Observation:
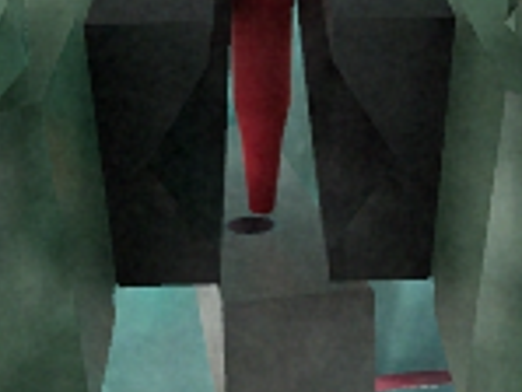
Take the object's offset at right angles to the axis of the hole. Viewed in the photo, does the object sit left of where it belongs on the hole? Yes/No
No
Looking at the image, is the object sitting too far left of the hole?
No
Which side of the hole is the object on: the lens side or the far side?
the lens side
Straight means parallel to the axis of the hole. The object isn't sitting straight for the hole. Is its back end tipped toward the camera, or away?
Toward
